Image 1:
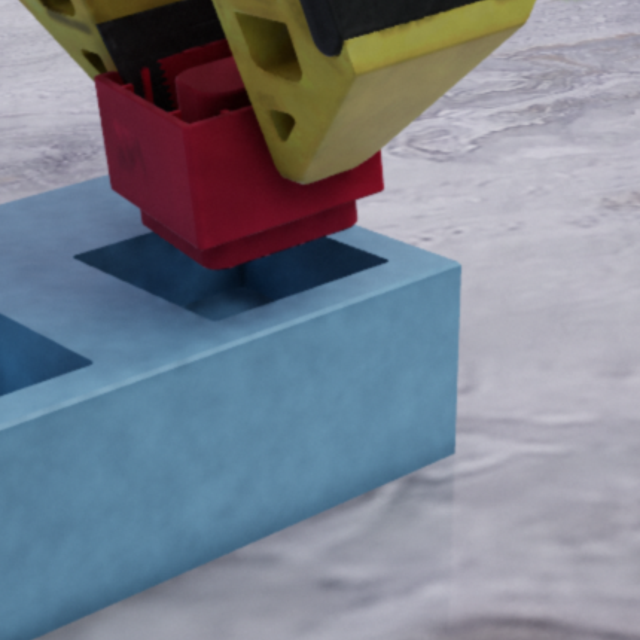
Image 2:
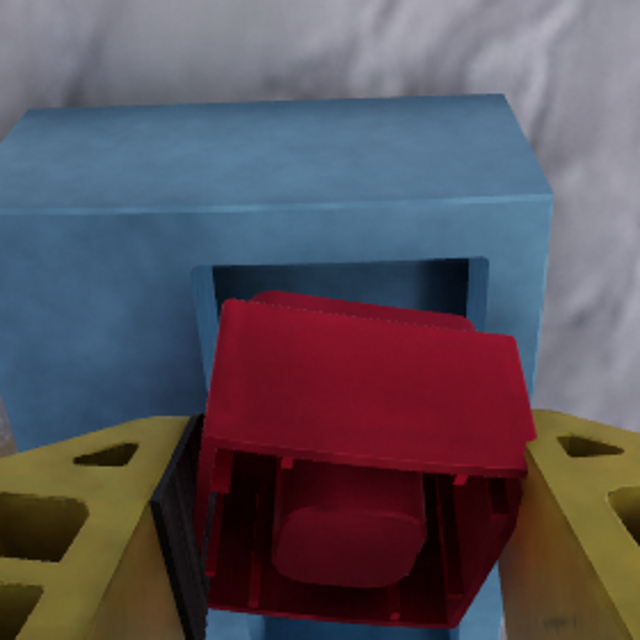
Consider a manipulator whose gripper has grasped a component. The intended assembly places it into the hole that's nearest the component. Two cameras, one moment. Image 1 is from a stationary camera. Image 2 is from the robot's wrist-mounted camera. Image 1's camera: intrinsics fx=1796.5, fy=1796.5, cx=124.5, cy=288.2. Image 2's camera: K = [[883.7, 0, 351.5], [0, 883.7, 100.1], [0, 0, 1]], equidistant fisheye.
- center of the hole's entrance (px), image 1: [228, 258]
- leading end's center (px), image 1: [247, 222]
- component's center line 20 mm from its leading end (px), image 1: [233, 101]
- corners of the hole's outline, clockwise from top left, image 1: [70, 256], [240, 204], [391, 260], [214, 322]
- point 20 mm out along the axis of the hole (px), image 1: [226, 135]
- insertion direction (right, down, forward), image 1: [0.04, 0.93, 0.38]
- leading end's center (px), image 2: [346, 382]
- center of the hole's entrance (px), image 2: [343, 379]
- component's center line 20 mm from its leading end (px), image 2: [347, 517]
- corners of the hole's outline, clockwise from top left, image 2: [189, 266], [489, 256], [474, 468], [221, 476]
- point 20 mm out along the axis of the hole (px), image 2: [347, 492]
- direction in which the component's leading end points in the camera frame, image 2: [-0.01, -0.47, 0.88]
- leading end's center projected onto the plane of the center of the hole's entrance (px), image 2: [345, 356]
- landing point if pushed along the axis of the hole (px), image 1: [248, 253]
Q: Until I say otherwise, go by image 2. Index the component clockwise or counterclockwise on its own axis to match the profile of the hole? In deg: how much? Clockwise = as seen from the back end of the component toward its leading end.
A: counterclockwise, 12°
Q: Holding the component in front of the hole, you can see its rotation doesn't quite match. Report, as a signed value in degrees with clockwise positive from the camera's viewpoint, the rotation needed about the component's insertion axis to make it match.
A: -12 degrees
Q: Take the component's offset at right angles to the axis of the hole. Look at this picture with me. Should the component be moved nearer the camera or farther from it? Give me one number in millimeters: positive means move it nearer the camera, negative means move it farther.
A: -4 mm
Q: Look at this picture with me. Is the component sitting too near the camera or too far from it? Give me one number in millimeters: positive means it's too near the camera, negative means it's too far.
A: +4 mm
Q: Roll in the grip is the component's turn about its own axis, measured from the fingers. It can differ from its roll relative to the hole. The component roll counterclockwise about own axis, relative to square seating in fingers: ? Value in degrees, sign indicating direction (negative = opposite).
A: -11
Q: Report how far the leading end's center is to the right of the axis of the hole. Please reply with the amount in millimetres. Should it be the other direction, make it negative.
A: 0
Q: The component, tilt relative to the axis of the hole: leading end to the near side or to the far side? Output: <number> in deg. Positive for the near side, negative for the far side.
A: 7
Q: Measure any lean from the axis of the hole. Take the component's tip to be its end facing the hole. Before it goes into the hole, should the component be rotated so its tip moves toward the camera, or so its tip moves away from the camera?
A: It should be rotated so its tip moves away from the camera.
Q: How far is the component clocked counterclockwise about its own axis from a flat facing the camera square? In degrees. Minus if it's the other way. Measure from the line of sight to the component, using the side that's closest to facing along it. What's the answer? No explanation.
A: -11
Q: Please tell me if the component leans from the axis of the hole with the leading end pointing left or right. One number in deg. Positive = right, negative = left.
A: 1
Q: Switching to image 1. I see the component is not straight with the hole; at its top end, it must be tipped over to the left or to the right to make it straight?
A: It must be tipped to the right.
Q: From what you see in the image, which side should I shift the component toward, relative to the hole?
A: The left
